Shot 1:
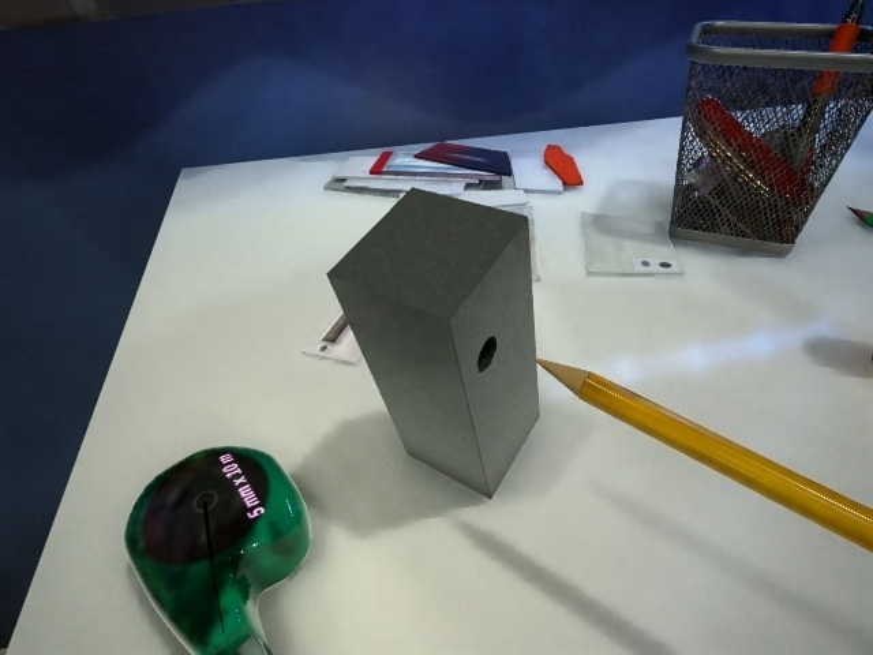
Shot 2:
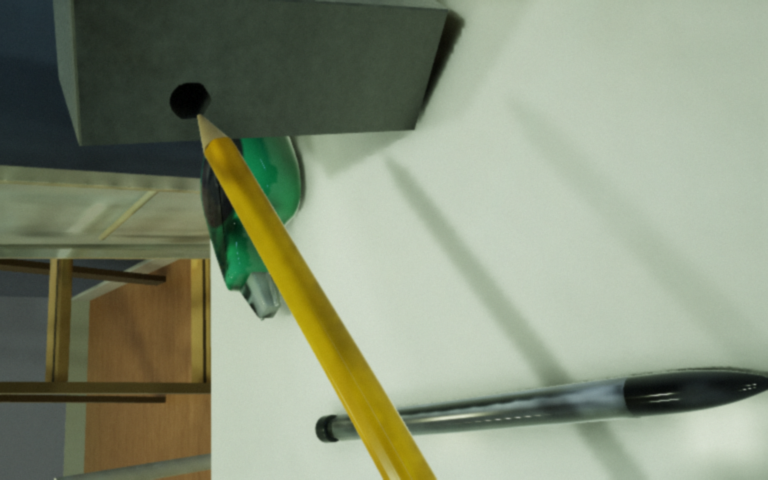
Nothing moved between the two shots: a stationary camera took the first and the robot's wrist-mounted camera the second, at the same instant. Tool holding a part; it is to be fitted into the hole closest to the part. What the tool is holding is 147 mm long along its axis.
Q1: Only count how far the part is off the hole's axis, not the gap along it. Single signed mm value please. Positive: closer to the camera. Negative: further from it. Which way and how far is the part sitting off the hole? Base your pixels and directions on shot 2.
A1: 3.4
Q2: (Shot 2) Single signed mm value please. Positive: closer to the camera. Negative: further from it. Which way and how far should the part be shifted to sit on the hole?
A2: -3.4
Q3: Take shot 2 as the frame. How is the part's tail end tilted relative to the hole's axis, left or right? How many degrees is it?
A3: 0 degrees
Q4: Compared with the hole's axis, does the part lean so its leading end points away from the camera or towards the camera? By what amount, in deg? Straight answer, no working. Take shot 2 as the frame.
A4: Towards, 6 degrees
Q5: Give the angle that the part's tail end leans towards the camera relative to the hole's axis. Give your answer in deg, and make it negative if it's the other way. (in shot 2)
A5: -6
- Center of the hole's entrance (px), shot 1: (487, 354)
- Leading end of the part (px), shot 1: (535, 359)
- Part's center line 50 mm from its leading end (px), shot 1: (741, 464)
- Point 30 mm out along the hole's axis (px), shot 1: (596, 398)
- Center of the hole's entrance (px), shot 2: (190, 101)
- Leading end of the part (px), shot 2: (199, 115)
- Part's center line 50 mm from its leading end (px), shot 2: (284, 262)
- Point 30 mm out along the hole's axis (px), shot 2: (227, 165)
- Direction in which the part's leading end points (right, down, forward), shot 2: [-0.49, -0.67, 0.57]
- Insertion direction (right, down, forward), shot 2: [-0.46, -0.61, 0.65]
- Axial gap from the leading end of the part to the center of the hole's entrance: 12.7 mm
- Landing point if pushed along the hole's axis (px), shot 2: (184, 90)
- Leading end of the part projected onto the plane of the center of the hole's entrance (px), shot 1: (492, 342)
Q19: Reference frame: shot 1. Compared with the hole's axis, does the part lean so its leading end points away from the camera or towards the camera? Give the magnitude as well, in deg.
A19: 0 degrees
